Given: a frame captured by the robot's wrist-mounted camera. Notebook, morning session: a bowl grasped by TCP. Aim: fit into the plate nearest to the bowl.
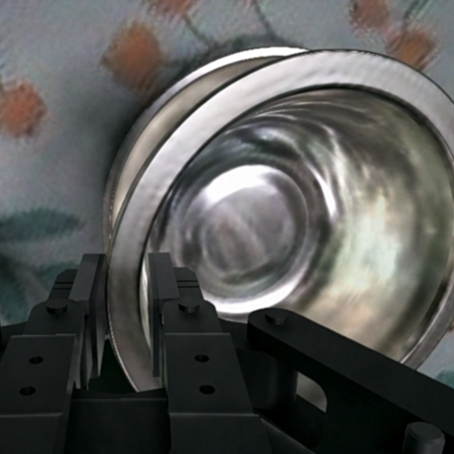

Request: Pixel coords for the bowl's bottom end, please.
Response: (244, 233)
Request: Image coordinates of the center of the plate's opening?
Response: (266, 224)
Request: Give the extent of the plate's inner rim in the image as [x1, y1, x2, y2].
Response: [112, 58, 413, 364]
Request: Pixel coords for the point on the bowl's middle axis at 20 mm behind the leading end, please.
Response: (270, 249)
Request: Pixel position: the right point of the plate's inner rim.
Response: (412, 220)
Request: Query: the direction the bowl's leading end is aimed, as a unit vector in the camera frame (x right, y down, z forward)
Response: [-0.25, -0.34, 0.91]
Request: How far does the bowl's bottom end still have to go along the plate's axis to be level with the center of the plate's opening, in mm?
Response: 11.3 mm
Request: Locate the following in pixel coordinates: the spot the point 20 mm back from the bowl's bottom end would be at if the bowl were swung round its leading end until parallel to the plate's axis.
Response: (263, 246)
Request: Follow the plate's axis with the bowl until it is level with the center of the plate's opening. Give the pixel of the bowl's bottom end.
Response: (235, 226)
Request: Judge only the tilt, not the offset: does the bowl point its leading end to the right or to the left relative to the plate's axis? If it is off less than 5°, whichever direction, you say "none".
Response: Left
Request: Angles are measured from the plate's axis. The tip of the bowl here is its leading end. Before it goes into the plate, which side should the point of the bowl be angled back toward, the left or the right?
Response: It should be angled back toward the right.
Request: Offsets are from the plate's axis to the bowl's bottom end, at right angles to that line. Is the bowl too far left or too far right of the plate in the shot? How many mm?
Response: Left, 13.5 mm
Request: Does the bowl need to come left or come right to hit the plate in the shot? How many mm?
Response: Right, 13.5 mm
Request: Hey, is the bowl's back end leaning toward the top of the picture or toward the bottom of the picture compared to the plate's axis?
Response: Down
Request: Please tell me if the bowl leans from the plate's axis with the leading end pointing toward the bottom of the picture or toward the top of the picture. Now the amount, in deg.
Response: 3° up
